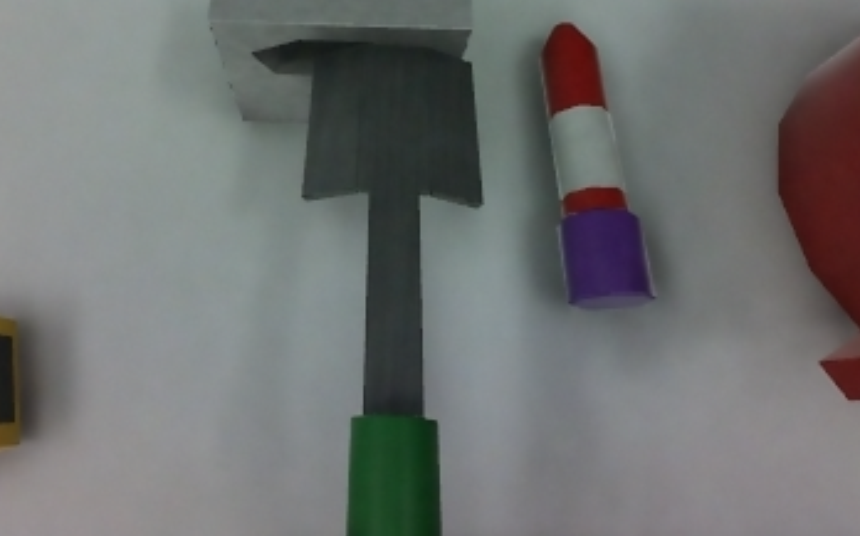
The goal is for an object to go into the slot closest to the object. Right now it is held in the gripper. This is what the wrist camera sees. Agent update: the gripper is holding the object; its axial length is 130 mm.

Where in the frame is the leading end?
[392, 62]

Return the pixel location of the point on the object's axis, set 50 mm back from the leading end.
[391, 259]

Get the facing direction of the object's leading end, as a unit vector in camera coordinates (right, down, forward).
[0.04, -0.85, 0.52]

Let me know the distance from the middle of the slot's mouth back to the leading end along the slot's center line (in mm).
1.2 mm

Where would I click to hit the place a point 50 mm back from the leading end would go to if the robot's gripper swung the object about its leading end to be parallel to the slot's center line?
[393, 268]

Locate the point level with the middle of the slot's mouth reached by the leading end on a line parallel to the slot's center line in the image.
[392, 58]

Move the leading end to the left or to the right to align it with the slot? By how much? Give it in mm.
left, 14.3 mm

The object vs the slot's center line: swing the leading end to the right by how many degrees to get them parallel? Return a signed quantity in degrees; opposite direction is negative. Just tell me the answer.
-1

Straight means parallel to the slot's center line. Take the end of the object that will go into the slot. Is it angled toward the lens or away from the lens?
Away from the lens

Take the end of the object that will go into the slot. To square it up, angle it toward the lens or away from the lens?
Toward the lens
